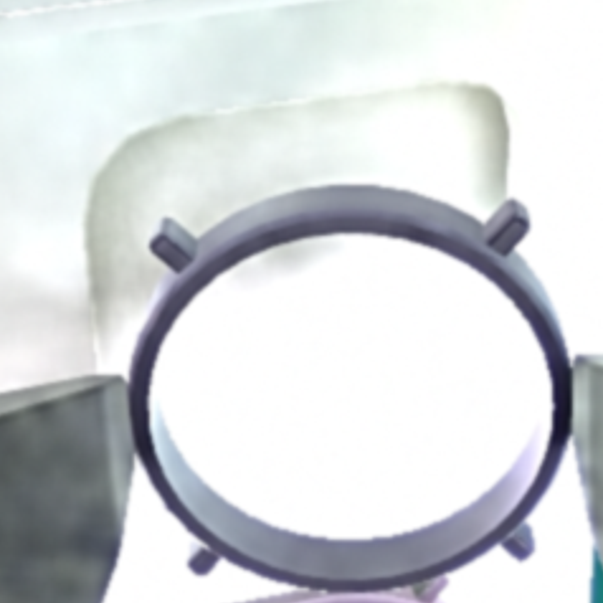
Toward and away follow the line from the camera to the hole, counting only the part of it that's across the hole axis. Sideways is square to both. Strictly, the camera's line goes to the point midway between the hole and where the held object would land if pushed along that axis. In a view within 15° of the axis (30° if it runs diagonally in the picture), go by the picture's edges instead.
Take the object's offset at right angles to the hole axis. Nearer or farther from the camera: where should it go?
nearer

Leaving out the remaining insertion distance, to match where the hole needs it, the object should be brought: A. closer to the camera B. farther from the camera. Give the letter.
A

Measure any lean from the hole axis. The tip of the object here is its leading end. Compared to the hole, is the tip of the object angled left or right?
Right.

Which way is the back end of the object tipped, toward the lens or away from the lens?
Toward the lens

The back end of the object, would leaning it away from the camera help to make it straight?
Yes

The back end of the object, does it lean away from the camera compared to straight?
No
